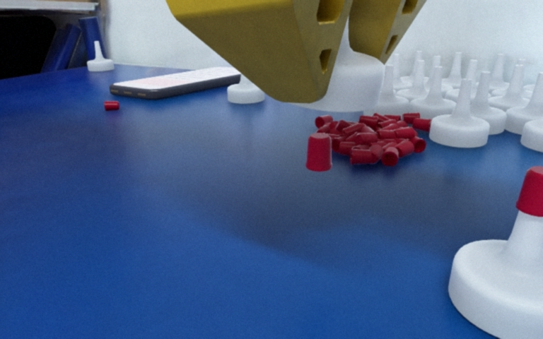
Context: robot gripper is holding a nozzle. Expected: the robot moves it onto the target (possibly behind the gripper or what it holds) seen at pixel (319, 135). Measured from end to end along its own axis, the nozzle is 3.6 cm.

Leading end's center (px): (324, 94)
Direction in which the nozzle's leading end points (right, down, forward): [-0.08, 0.89, 0.45]
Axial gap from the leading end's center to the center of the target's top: 12.6 mm
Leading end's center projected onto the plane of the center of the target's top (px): (323, 134)
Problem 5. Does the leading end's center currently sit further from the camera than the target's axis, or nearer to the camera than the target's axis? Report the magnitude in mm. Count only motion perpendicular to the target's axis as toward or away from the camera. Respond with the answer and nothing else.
1.1 mm further
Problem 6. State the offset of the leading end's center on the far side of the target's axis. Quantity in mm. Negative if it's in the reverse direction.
1.1
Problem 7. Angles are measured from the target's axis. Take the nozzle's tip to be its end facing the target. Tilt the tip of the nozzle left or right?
Right
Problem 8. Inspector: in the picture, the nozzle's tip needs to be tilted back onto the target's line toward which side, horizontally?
Right
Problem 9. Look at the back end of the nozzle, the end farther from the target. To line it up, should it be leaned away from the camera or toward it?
Away
